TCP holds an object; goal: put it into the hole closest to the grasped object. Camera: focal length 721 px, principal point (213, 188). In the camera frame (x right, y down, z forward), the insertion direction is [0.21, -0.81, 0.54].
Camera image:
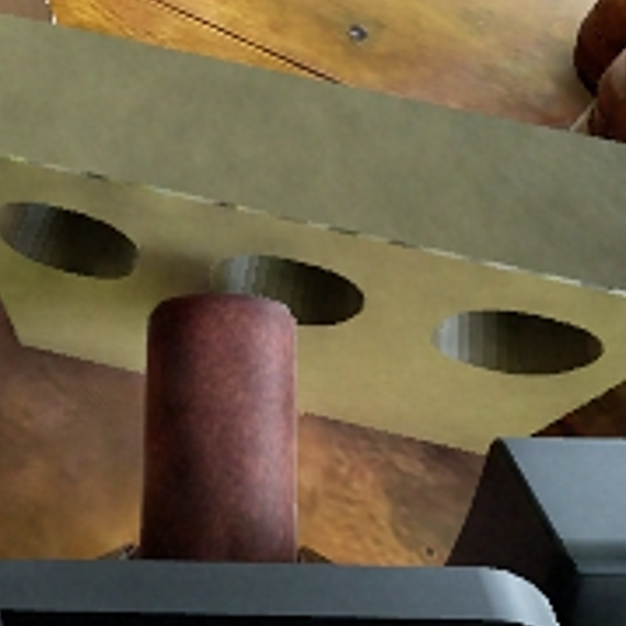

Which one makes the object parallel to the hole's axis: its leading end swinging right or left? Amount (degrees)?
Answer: 12° right

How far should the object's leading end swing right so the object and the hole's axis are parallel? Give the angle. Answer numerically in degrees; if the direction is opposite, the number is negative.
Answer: 12

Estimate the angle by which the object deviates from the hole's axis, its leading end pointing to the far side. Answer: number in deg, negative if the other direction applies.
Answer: -13

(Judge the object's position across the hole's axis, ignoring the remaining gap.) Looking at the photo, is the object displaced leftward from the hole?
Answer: Yes

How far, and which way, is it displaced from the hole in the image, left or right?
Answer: 13.8 mm left

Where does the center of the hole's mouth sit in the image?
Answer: (285, 293)

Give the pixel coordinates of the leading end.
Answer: (221, 302)

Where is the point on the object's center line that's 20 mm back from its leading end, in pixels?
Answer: (219, 395)

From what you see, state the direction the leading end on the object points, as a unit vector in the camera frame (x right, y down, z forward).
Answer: [0.02, -0.93, 0.36]

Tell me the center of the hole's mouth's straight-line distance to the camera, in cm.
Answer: 16.5 cm

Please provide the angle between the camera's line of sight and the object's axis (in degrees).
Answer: 78

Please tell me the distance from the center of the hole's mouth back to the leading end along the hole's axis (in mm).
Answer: 5.5

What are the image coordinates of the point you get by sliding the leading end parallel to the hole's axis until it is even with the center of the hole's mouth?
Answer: (226, 280)
